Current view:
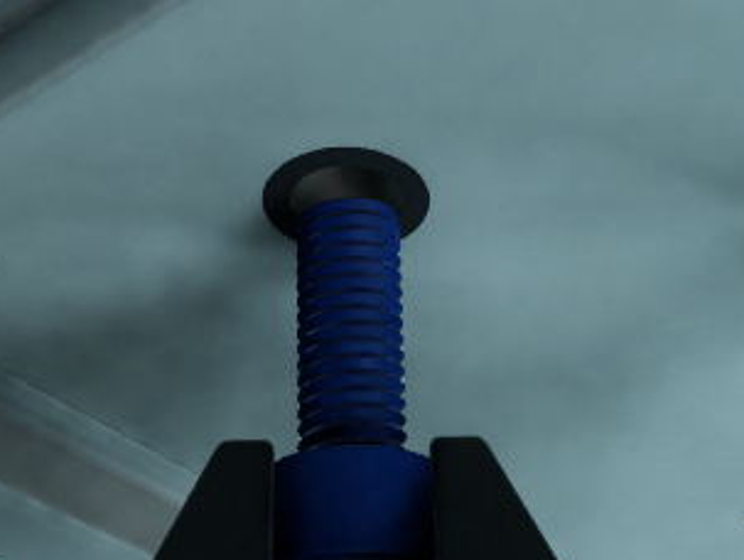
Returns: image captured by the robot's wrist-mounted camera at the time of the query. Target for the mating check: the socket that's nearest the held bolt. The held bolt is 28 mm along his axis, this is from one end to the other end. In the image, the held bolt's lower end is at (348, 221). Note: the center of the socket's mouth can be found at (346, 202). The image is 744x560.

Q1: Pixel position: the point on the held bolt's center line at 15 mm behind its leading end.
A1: (351, 401)
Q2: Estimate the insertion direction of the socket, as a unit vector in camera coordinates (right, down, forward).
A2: [-0.05, -0.84, 0.54]
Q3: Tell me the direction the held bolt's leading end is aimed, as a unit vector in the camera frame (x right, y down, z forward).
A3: [-0.05, -0.94, 0.34]
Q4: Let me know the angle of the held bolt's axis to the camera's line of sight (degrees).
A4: 64.0
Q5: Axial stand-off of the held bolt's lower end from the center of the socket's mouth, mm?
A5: 1.7 mm
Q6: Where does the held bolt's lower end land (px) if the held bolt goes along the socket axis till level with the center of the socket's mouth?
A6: (348, 203)
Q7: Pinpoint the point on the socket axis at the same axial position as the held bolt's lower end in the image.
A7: (346, 219)
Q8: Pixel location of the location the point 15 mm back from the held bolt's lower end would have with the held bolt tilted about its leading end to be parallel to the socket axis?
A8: (349, 382)
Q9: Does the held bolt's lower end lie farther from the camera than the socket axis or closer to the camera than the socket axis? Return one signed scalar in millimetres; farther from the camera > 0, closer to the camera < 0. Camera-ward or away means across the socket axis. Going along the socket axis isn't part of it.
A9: +0.2
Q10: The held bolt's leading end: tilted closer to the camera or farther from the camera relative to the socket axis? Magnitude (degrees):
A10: 12.4 degrees closer
